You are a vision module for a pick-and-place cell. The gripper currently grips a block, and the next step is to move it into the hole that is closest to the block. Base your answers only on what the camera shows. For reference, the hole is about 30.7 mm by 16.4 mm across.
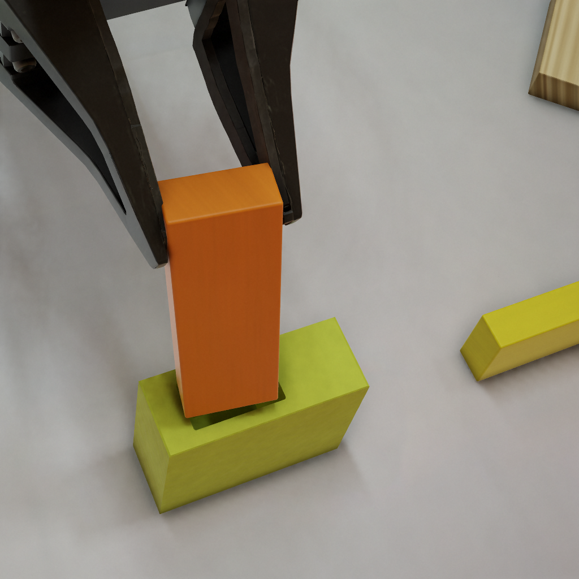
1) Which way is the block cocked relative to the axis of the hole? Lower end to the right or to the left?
right

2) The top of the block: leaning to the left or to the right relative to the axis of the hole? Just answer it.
left

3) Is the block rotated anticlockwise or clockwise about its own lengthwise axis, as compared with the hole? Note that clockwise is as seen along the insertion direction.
clockwise

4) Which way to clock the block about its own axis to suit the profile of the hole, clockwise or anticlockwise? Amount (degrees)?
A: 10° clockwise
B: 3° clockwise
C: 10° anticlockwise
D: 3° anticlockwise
C

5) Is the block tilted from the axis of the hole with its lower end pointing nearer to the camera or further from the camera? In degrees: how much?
nearer, 7°

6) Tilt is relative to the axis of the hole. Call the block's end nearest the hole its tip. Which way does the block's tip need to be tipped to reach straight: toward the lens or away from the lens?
Away from the lens, by 7°.

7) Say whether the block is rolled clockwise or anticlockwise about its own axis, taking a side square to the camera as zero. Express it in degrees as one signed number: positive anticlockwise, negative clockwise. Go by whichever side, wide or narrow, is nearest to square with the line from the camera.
10

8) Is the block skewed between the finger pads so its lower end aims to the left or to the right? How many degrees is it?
0°

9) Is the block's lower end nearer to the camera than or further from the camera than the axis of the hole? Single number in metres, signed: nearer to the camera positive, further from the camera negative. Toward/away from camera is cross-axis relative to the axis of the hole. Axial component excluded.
0.0022

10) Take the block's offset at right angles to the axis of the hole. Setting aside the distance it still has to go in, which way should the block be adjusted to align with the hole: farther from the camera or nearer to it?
Farther
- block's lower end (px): (227,390)
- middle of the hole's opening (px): (231,391)
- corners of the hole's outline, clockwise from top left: (174,384), (265,353), (286,398), (194,430)
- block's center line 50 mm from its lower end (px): (223,289)
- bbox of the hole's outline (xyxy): [174, 353, 286, 430]
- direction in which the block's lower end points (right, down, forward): [-0.02, 0.61, 0.79]
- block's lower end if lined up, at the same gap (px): (232,384)
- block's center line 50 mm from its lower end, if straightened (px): (246,313)
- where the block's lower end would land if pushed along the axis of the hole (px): (225,396)
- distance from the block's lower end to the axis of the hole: 0.0025 m
